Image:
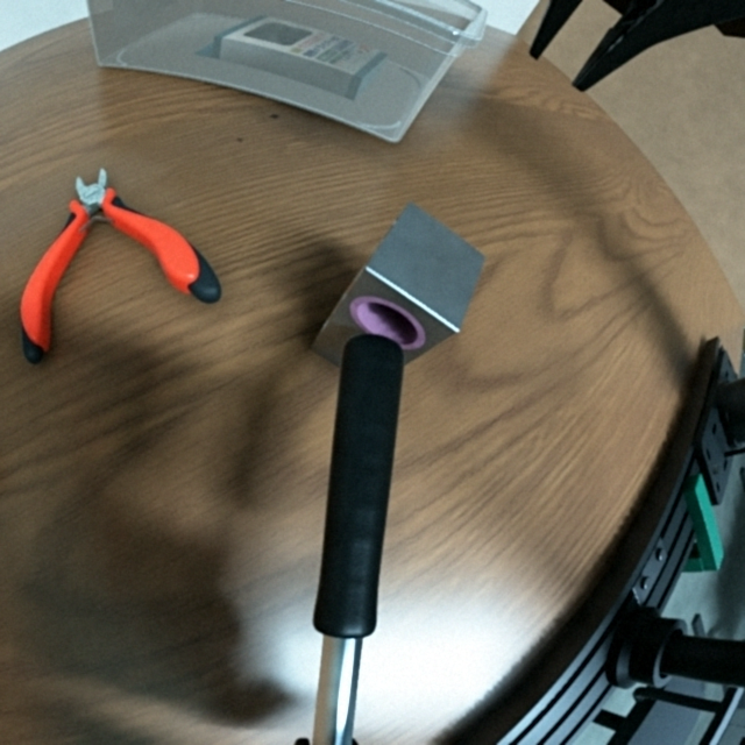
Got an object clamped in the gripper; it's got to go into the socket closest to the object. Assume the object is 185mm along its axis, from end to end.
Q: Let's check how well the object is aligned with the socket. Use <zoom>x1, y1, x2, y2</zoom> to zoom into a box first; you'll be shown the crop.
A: <zoom>150, 270, 490, 610</zoom>
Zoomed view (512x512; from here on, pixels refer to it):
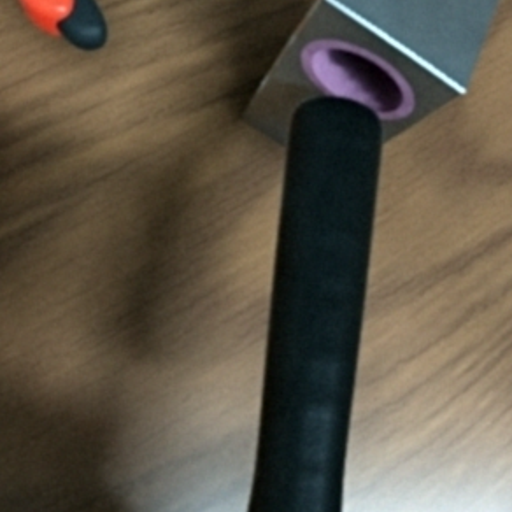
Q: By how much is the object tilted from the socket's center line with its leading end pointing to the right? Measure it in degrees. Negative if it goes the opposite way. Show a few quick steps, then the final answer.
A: Leading end at [339, 109]
50 mm back along its center line: [310, 359]
If it were straight, that would be at [223, 333]
The difference has a component of 89.7 px to the right
At about 5.76 px/mm, that's 89.7 / 5.76 = 15.6 mm
Its back end leans asin(15.6 / 50) = 18° that way, so its leading end points to the left
So: -18
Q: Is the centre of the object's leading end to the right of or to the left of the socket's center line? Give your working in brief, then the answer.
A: Leading end at [339, 109], socket at [356, 81]
Gap along the axis ≈ 7.7 mm
Pushed straight in, it lands at [353, 81]
Its miss has a component of 3.0 px to the left
Scale that way ≈ 4.73 px/mm
Offset = 3.0 / 4.73 = 0.6 mm
So: Left
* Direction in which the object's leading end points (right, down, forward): [0.10, -0.89, 0.44]
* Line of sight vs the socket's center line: 57°
